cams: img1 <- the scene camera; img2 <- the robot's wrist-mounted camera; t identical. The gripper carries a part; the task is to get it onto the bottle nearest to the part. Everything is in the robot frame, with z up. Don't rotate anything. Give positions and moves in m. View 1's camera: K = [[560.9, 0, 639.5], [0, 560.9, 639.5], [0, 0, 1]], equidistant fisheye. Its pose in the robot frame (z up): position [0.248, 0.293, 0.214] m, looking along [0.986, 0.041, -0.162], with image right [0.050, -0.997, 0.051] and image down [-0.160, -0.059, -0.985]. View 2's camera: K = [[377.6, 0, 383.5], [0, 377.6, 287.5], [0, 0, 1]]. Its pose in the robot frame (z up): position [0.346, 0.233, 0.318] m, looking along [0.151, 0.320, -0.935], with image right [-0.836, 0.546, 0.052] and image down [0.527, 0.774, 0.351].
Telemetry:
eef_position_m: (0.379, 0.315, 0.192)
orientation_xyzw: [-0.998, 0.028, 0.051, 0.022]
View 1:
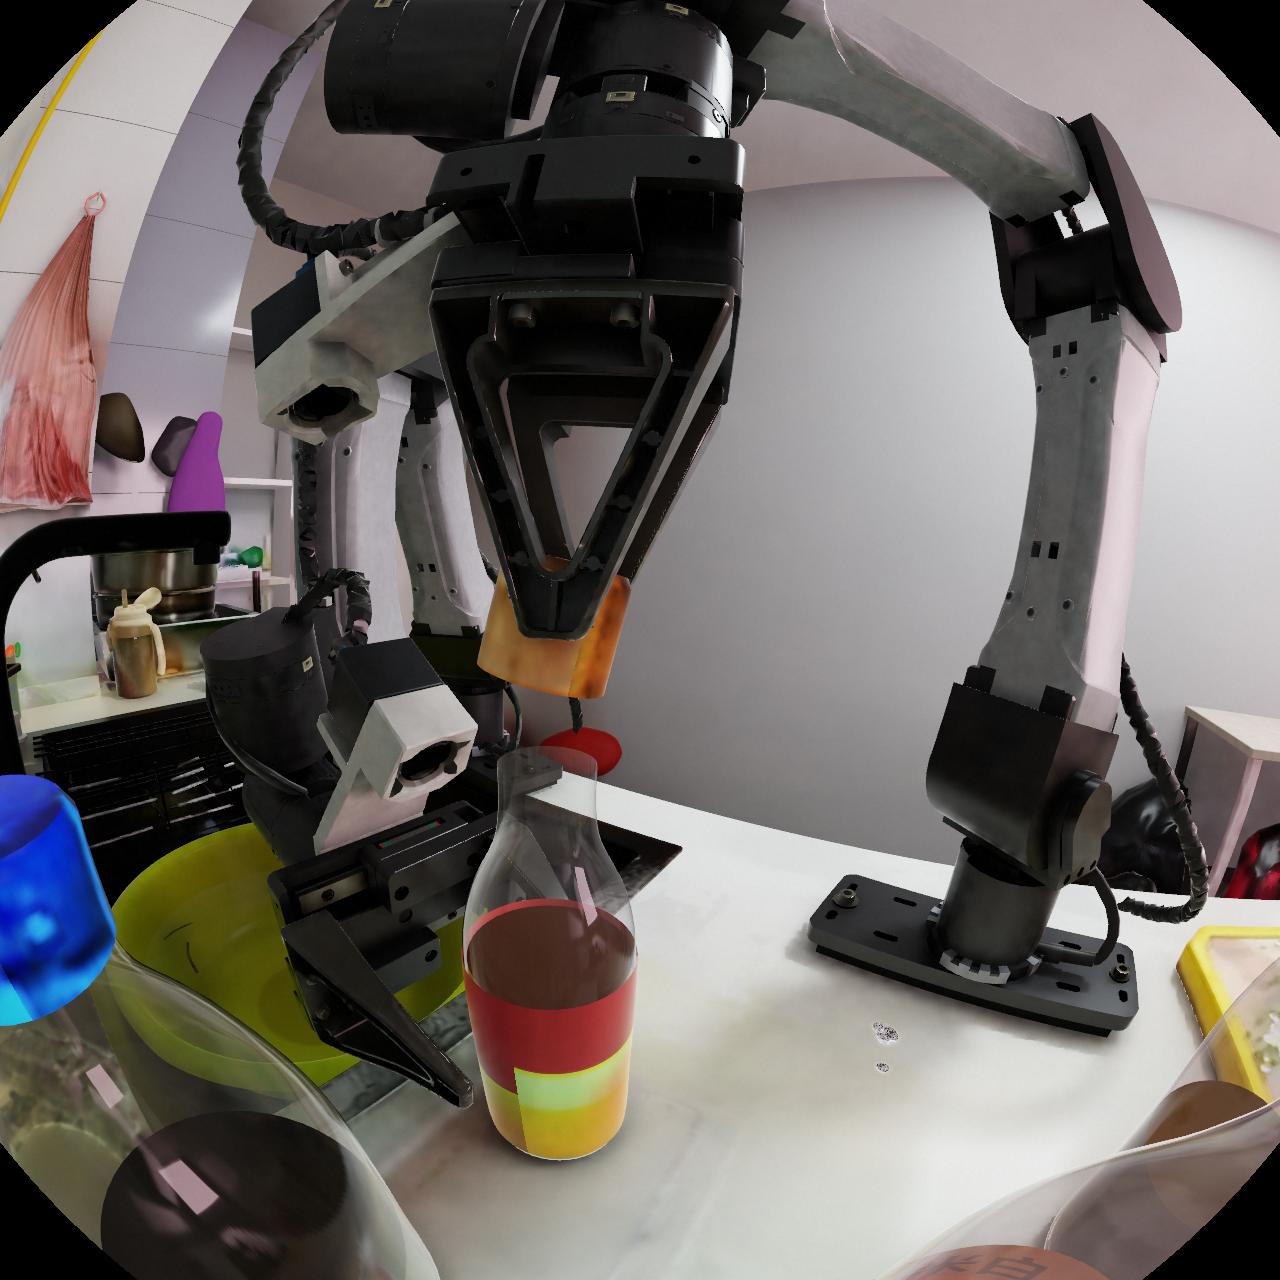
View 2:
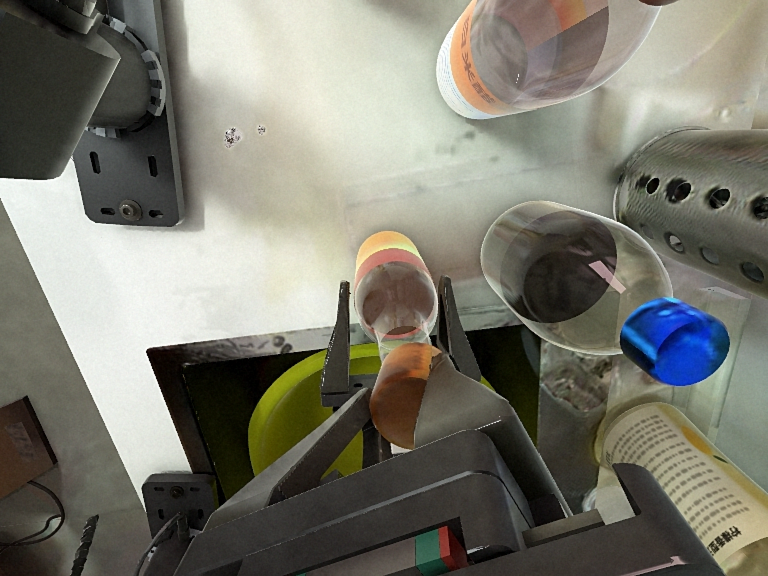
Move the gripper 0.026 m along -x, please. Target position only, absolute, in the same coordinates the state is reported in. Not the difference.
(0.353, 0.315, 0.192)
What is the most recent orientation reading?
[-0.998, 0.028, 0.051, 0.022]
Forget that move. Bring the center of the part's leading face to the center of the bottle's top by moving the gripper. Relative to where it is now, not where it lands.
(0.002, -0.001, -0.023)
